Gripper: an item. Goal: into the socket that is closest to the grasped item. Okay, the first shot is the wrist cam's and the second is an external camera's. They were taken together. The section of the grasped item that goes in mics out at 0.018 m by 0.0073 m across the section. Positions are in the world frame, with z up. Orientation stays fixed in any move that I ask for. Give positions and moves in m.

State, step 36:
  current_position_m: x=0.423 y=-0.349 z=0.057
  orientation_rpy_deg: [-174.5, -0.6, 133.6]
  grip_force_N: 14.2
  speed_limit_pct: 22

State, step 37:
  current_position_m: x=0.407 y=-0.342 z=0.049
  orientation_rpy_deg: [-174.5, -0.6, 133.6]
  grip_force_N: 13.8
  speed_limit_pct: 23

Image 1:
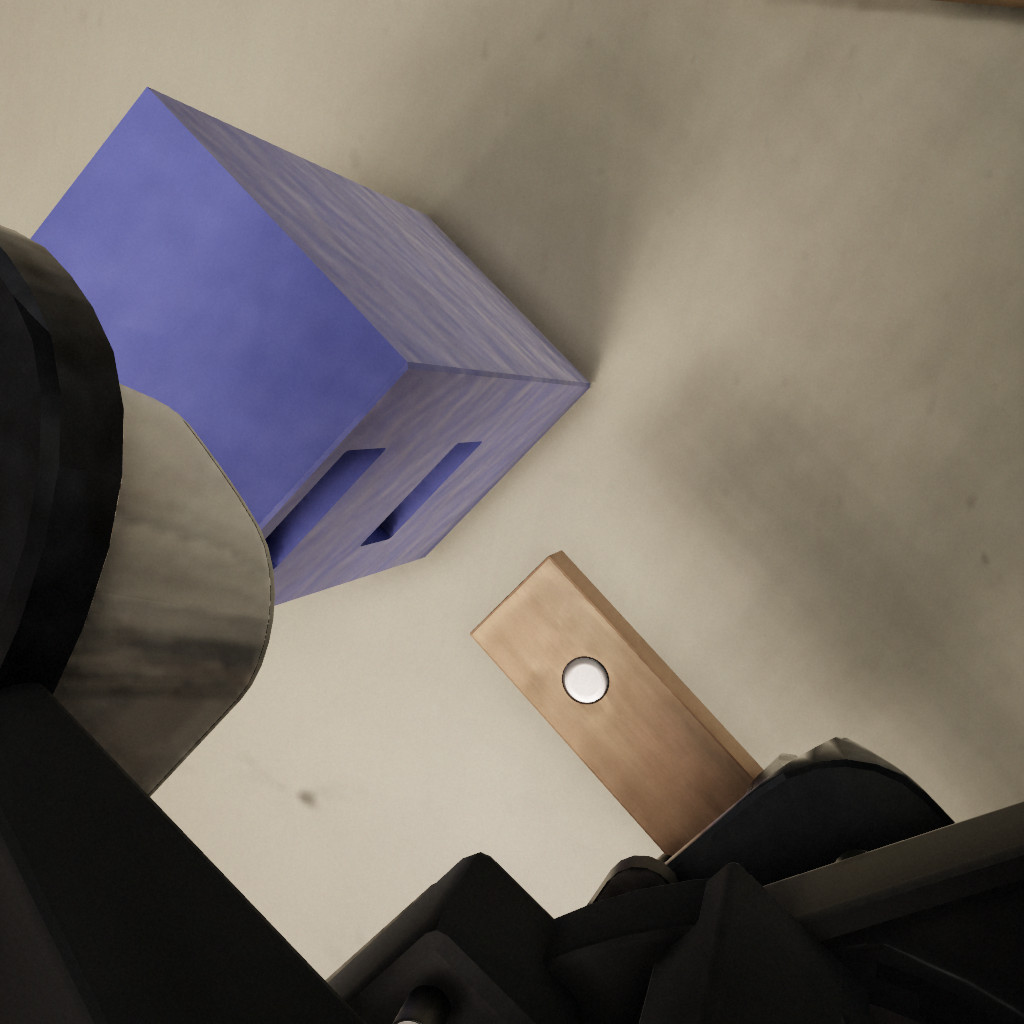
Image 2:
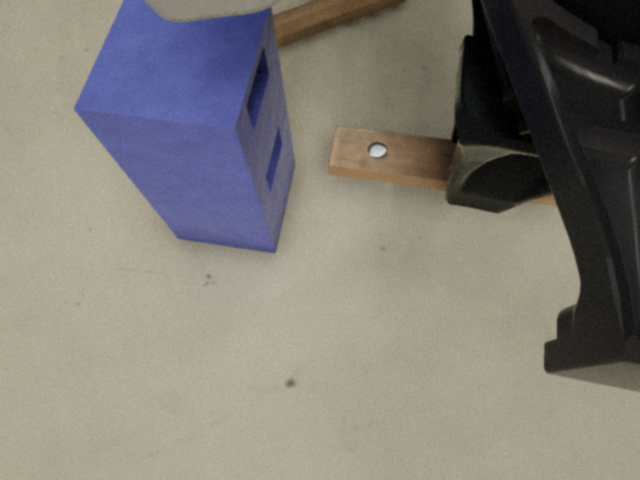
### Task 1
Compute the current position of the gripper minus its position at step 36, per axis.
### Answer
x=-0.016 y=0.007 z=-0.008
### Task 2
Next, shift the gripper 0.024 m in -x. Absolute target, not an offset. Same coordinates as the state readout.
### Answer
x=0.383 y=-0.342 z=0.049
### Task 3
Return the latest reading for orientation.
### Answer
[-174.5, -0.6, 133.6]
